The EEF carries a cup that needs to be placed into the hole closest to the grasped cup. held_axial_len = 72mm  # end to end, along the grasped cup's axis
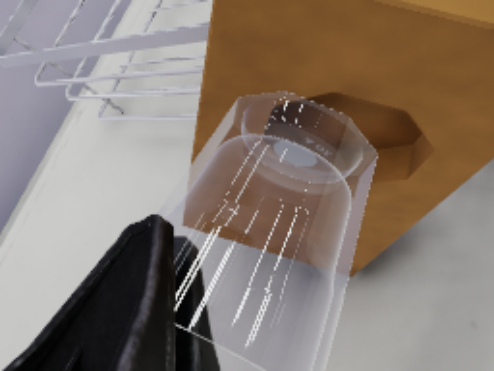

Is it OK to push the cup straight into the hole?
Not yet. Tilt the cup's back end 9 degrees right and 3 degrees closer to the camera, pivoting on its leading end. Move the cup 13.0 mm right and 7.9 mm farther from the camera. Then push it straight in.

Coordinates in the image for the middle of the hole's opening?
(342, 144)

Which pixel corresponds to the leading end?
(300, 137)

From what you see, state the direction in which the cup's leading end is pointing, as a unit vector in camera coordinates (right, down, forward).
[0.45, -0.85, 0.28]

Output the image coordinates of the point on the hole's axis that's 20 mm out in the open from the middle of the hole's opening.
(330, 198)

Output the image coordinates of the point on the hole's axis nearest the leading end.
(339, 158)

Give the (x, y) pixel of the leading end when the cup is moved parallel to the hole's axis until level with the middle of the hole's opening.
(304, 123)
